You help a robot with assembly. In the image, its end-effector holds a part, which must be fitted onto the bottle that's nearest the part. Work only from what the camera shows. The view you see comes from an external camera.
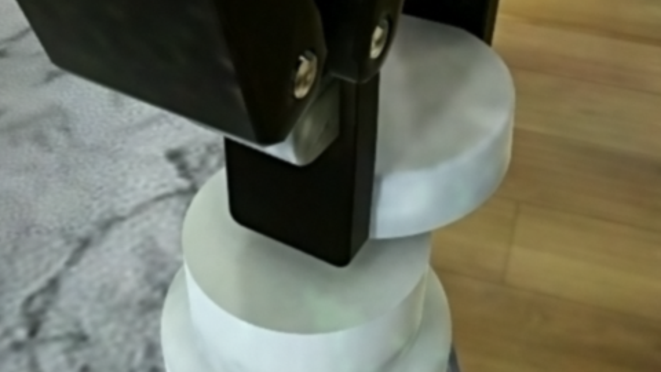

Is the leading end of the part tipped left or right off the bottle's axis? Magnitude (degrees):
4 degrees right
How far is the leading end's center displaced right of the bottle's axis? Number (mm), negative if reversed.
11
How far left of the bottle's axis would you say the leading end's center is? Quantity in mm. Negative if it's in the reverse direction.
-11
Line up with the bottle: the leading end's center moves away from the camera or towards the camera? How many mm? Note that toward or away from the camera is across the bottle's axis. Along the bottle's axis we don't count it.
18 mm towards
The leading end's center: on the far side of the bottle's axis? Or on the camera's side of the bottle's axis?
far side
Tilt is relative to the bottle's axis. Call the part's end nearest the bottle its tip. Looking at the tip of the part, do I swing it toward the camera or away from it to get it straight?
Away
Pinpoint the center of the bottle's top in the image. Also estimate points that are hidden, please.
(307, 229)
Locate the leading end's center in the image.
(374, 143)
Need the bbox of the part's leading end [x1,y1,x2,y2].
[242, 65, 510, 241]
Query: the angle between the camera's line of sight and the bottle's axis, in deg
42
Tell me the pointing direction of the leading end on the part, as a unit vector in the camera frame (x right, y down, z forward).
[0.06, 0.76, 0.64]
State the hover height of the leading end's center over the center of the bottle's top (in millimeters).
3
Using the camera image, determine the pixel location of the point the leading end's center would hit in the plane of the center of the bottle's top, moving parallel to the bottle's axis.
(373, 153)
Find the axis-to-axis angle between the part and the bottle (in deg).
5
